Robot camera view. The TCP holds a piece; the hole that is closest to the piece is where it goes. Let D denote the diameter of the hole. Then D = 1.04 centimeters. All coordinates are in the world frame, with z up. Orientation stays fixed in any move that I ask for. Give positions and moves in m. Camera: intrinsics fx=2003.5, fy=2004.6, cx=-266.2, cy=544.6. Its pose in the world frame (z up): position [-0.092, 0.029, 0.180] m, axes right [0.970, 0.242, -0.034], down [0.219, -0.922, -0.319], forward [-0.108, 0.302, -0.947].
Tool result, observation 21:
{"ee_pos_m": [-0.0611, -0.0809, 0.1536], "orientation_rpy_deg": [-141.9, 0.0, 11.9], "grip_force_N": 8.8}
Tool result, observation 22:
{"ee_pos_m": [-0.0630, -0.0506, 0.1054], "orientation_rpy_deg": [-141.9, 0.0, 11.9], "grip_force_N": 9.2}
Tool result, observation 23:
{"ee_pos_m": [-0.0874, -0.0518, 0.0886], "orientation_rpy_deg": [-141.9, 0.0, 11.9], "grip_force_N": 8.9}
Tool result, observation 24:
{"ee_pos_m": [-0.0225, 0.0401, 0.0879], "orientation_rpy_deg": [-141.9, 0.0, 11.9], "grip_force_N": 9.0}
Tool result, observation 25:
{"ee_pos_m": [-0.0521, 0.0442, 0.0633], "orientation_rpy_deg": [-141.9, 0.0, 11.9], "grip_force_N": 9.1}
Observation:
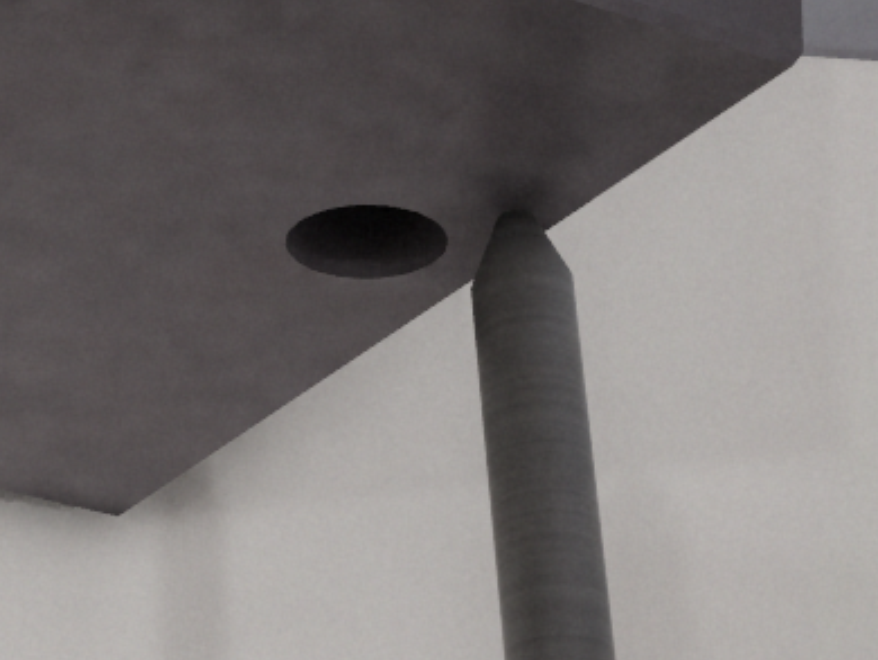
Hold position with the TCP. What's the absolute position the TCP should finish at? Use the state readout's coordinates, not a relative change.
[-0.0521, 0.0442, 0.0633]

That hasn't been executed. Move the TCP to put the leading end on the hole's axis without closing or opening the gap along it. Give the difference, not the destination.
[-0.0076, -0.0008, -0.0066]
